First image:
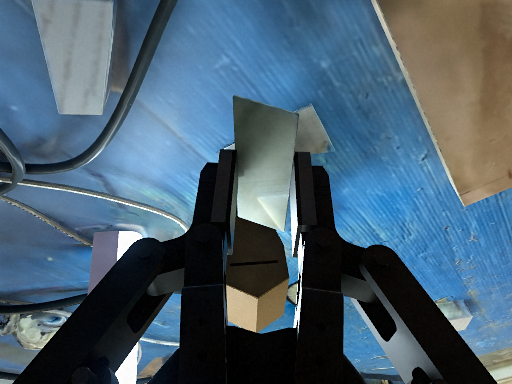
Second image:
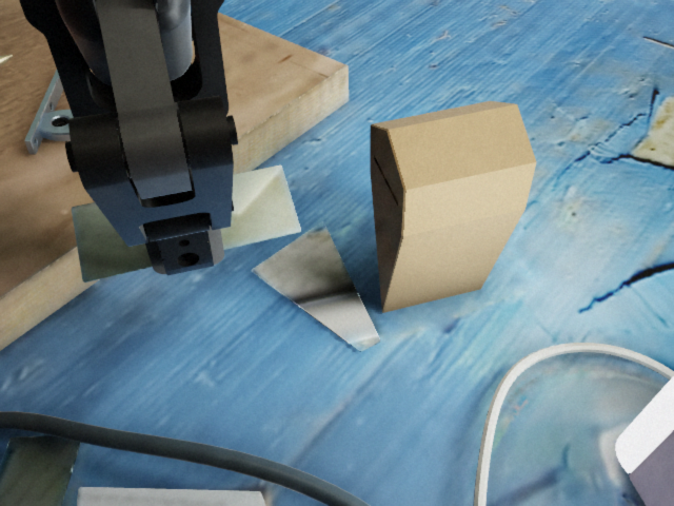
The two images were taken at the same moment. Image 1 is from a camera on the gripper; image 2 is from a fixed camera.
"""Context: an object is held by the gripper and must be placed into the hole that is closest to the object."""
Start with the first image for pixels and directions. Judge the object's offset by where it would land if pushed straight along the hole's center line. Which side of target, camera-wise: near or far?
Far.
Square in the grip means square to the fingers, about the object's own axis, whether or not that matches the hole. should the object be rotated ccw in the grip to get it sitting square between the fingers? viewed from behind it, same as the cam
yes
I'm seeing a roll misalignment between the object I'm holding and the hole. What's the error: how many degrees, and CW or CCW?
29° CW
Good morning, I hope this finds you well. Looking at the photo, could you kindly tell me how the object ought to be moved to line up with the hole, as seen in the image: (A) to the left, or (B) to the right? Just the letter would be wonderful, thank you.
A
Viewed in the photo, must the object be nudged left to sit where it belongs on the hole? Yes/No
Yes
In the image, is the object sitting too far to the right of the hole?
Yes
